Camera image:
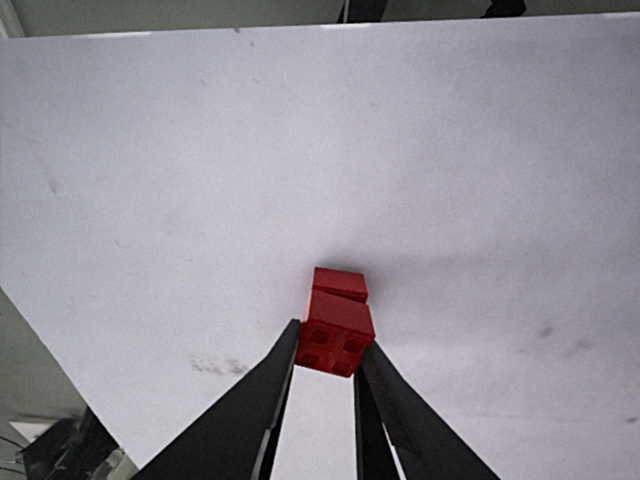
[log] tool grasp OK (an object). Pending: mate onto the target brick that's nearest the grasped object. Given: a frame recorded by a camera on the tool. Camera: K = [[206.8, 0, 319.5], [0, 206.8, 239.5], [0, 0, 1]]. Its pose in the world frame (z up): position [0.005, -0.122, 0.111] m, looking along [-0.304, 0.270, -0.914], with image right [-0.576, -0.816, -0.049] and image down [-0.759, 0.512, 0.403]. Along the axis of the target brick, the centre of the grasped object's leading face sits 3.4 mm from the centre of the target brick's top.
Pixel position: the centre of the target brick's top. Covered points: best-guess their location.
(335, 313)

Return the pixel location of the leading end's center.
(331, 318)

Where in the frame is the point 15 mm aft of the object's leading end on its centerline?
(331, 342)

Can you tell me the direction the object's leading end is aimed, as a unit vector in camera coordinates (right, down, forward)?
[0.05, -0.41, 0.91]

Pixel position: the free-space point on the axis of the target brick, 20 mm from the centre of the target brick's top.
(336, 344)

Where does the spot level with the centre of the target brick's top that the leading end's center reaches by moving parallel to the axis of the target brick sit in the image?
(331, 313)

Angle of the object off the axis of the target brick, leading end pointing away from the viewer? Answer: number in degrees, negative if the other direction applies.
0

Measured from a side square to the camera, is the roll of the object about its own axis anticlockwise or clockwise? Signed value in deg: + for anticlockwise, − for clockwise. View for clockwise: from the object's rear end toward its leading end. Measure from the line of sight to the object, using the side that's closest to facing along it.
-19

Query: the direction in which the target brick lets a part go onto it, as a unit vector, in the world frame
[0.00, 0.00, -1.00]

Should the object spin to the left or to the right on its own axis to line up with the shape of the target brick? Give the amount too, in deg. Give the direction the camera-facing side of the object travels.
9 degrees left

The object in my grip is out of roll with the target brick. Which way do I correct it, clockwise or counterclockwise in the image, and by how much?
Counterclockwise, by 9°.

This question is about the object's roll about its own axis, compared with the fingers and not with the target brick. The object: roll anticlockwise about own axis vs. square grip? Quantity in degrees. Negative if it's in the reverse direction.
-9

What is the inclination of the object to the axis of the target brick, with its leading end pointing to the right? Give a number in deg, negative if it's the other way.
0

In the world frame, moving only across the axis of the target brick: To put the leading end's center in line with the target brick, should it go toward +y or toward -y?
-y

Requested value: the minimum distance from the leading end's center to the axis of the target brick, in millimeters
2.4
